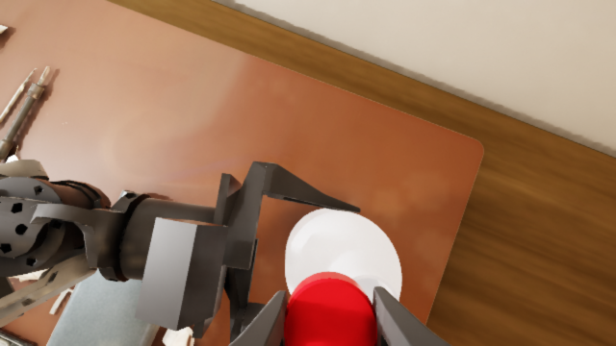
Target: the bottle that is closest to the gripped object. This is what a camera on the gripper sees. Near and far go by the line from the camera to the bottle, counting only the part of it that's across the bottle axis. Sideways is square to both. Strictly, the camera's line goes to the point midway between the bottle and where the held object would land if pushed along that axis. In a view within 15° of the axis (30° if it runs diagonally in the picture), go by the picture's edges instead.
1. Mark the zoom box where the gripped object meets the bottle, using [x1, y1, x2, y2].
[190, 126, 410, 346]
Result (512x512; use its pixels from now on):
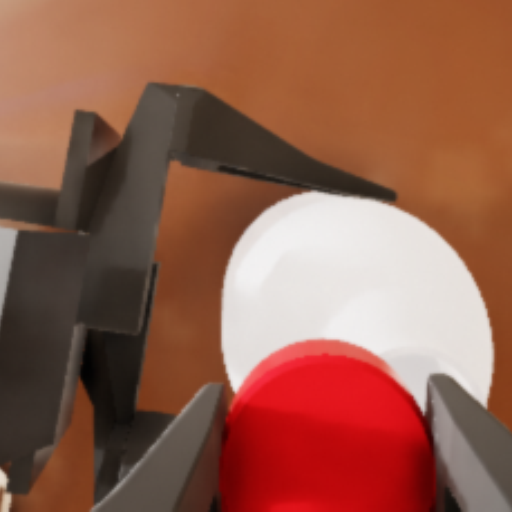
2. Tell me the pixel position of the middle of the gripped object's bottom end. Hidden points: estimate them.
[324, 441]
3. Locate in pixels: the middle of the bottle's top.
[414, 423]
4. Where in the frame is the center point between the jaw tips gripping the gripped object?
[325, 415]
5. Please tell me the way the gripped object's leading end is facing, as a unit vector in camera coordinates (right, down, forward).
[0.03, 0.17, 0.98]
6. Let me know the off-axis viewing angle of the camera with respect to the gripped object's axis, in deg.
15 degrees
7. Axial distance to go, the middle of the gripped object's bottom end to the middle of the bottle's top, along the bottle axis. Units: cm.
0.60 cm
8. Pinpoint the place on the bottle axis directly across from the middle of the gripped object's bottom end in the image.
[422, 434]
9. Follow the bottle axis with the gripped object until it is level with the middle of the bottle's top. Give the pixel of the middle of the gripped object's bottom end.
[321, 430]
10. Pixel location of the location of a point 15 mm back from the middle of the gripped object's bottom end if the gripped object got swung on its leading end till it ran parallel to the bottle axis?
[332, 475]
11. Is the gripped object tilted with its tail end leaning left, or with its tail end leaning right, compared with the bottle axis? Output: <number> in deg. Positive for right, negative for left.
-2
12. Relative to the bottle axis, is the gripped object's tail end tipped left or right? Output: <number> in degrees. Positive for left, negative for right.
2
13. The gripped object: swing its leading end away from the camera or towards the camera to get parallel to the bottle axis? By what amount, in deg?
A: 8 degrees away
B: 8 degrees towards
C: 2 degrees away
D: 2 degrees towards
D
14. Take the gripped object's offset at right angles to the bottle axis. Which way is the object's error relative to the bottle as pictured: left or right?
Left
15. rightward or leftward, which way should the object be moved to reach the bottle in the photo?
rightward
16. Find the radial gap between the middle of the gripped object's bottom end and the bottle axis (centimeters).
1.54 cm
